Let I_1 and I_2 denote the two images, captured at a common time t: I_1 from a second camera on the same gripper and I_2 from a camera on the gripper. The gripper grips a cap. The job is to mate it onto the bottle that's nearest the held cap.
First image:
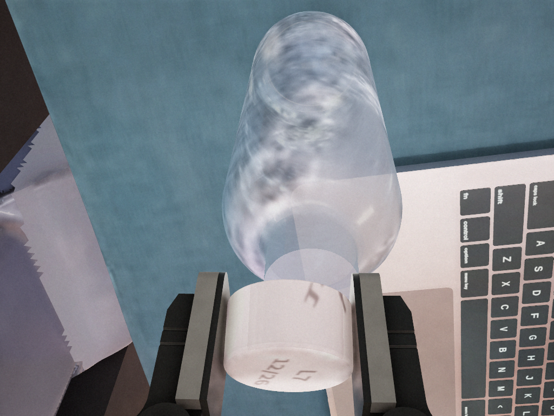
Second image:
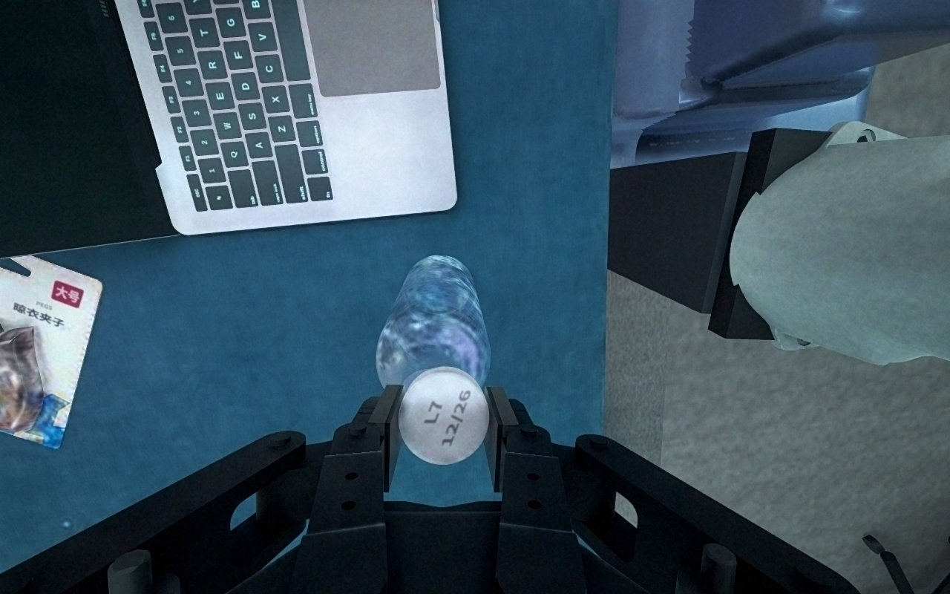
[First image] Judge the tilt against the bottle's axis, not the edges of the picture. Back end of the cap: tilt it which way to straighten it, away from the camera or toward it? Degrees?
Toward the camera, 22°
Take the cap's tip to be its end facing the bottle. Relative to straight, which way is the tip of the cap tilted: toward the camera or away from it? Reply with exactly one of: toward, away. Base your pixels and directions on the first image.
toward
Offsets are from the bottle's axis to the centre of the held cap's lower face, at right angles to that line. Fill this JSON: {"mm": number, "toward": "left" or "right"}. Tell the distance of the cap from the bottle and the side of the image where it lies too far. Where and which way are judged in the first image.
{"mm": 5.6, "toward": "left"}
